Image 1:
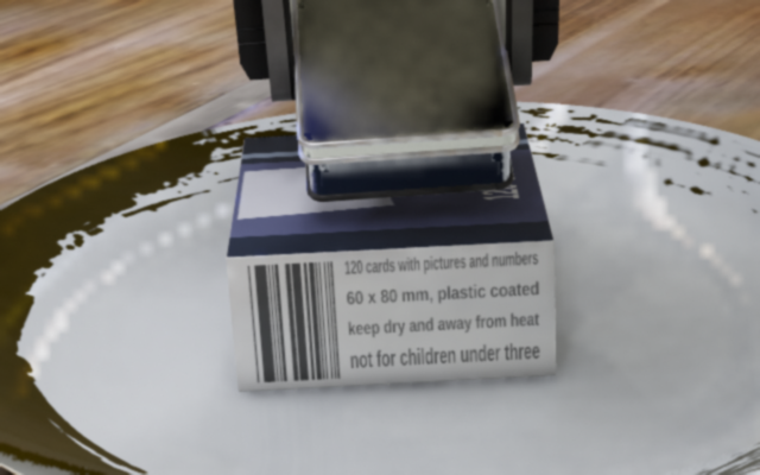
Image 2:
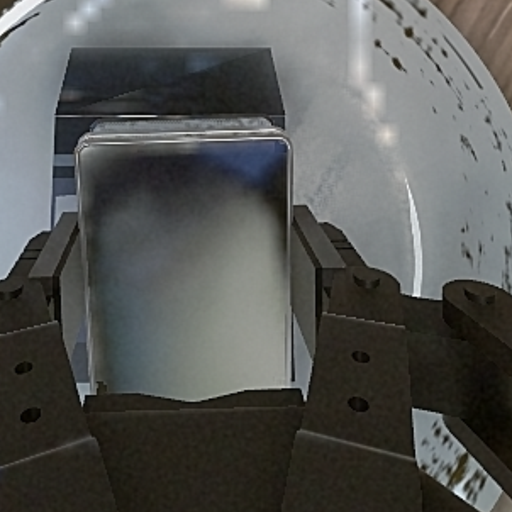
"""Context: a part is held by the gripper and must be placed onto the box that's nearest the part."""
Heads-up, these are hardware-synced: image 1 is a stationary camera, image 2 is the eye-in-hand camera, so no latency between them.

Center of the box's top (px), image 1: (386, 183)
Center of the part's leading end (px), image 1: (400, 99)
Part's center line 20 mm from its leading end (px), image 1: (398, 37)
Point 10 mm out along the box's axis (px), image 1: (384, 147)
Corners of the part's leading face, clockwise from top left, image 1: (298, 17), (484, 4), (515, 190), (307, 204)
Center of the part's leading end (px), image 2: (185, 236)
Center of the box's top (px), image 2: (169, 241)
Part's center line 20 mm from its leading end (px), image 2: (187, 281)
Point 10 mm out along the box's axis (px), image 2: (169, 248)
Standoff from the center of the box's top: 20.9 mm
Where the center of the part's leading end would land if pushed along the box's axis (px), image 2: (184, 224)
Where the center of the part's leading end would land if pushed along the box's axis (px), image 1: (404, 175)
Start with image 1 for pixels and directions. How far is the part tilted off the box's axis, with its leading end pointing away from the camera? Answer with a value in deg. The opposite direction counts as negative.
21
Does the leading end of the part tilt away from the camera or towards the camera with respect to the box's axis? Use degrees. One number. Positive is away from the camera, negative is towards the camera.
21
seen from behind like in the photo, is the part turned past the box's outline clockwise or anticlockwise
anticlockwise
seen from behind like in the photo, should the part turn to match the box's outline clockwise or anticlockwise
clockwise
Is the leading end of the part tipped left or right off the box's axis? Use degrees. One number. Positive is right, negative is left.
0
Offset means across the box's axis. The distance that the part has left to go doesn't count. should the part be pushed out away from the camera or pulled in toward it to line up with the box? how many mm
pulled in toward the camera, 5.3 mm
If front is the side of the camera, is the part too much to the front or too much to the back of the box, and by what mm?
Too much to the back, 5.3 mm.
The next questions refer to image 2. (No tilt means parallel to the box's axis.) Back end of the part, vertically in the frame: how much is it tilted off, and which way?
21°, down
